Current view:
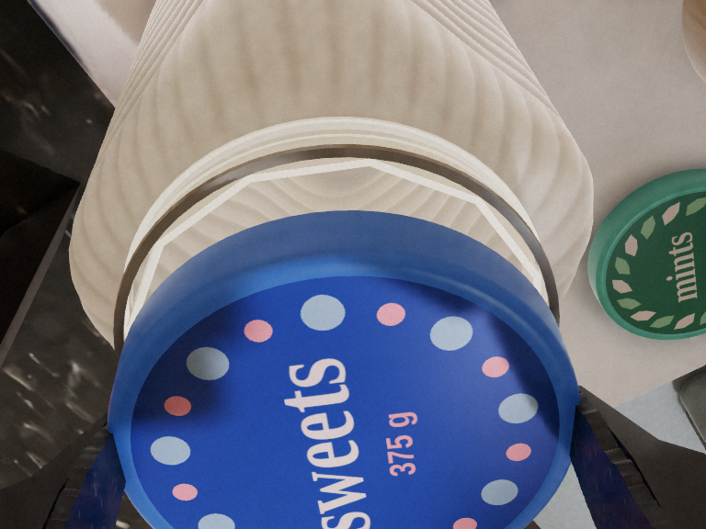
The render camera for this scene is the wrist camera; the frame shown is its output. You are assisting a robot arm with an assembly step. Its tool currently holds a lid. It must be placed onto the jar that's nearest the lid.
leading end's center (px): [344, 403]
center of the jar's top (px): [339, 349]
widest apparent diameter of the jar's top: 449 px
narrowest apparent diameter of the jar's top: 353 px
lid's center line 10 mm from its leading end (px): [346, 440]
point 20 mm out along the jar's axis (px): [345, 422]
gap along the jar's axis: 2.7 mm
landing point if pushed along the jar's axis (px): [343, 394]
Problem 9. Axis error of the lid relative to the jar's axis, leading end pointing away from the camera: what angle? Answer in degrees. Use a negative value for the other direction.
-1
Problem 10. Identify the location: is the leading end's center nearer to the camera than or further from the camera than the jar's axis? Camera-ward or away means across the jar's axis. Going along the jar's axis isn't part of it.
further
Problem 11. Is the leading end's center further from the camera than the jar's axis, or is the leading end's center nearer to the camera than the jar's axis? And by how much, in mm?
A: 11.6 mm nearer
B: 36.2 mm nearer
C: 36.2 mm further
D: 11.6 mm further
D
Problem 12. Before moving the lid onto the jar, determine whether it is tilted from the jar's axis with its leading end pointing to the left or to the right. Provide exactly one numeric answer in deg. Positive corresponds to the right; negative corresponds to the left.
1
